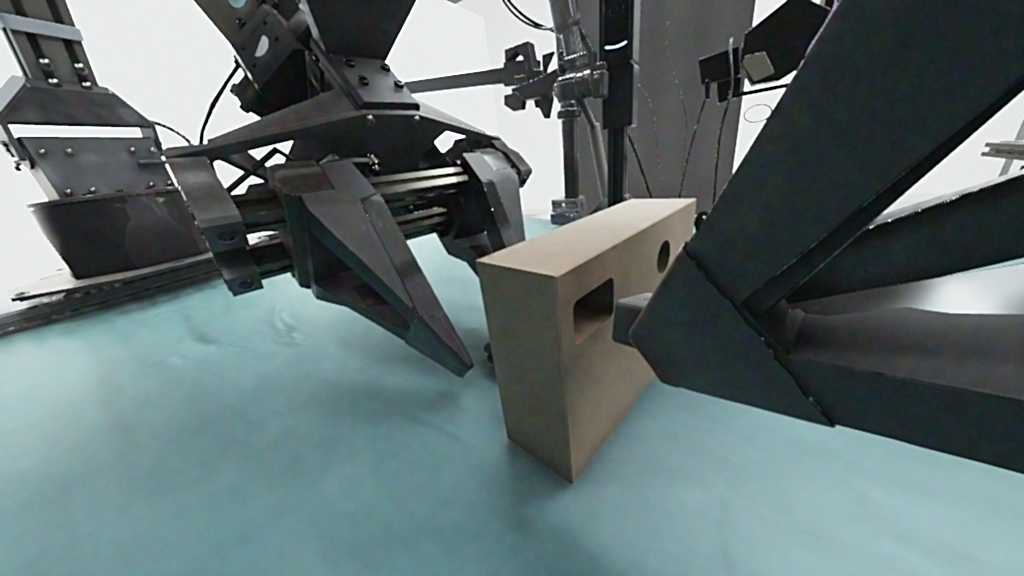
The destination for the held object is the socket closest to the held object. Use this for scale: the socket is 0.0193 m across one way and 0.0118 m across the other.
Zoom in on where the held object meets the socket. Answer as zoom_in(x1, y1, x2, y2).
zoom_in(550, 260, 670, 380)
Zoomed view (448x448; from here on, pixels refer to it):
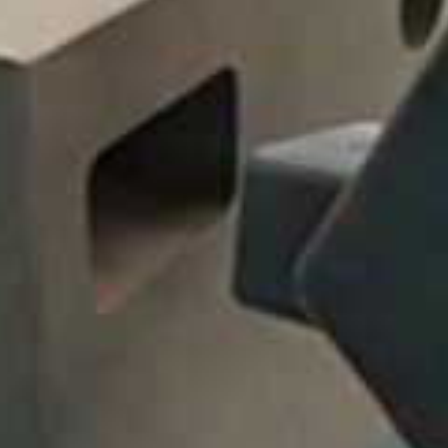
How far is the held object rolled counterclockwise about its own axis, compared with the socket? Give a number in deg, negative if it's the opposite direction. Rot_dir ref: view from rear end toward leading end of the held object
-15
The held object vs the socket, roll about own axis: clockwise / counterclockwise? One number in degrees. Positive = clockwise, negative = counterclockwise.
15
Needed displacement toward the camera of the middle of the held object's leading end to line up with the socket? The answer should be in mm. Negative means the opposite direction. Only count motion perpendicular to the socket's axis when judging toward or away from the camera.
1.7
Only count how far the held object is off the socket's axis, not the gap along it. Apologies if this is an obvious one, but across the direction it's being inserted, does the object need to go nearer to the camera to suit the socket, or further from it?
nearer
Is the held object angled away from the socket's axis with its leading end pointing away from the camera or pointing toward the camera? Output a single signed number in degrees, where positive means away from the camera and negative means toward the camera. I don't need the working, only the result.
2
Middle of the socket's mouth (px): [169, 184]
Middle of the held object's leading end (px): [296, 207]
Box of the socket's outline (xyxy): [83, 57, 238, 324]
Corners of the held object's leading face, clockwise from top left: [235, 148], [362, 118], [347, 257], [220, 310]
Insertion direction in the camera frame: [-0.71, -0.18, 0.68]
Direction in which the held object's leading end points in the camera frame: [-0.69, -0.15, 0.71]
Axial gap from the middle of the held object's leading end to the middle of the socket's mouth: 8.2 mm
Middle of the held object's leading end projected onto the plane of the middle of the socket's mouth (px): [182, 179]
